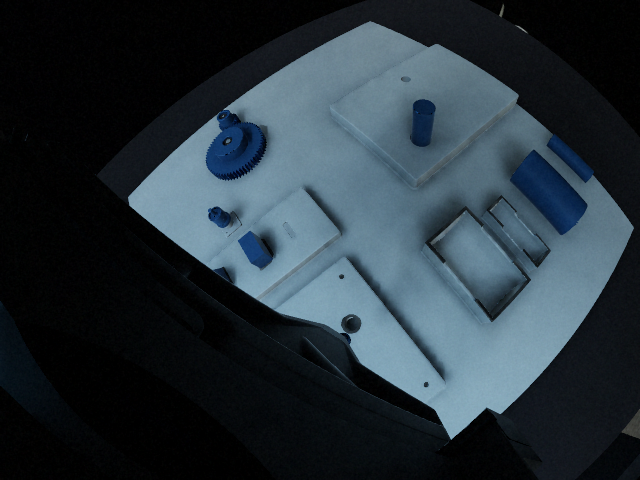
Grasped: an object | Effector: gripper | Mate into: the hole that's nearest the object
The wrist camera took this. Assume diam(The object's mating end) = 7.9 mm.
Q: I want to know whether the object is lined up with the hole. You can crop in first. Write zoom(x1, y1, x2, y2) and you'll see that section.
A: zoom(310, 300, 410, 400)
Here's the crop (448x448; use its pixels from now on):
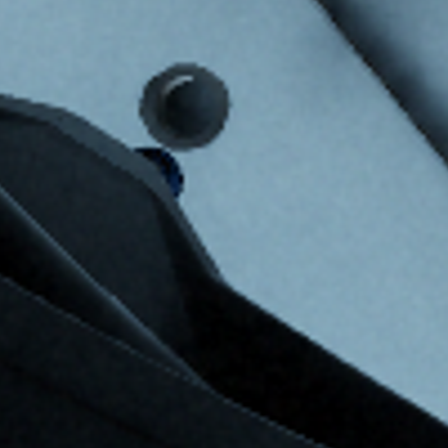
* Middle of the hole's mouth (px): (184, 107)
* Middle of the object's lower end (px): (151, 180)
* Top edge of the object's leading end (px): (151, 146)
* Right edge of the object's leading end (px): (184, 180)
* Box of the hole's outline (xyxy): [154, 76, 215, 138]
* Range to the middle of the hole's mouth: 17.9 cm
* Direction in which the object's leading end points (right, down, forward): [0.48, 0.24, 0.84]
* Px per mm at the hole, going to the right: 7.0
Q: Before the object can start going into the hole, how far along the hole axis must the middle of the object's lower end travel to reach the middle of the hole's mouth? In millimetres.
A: Unclear when looking along the axis: about 19 to 38 mm. A side view would help.
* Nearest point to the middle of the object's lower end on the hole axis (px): (147, 103)
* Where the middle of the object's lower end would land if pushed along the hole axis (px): (188, 170)
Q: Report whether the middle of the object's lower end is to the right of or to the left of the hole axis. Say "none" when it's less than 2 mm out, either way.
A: none
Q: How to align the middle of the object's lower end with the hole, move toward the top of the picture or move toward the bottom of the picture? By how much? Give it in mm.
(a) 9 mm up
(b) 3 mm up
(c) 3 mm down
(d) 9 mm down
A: a
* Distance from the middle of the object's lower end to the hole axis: 9 mm
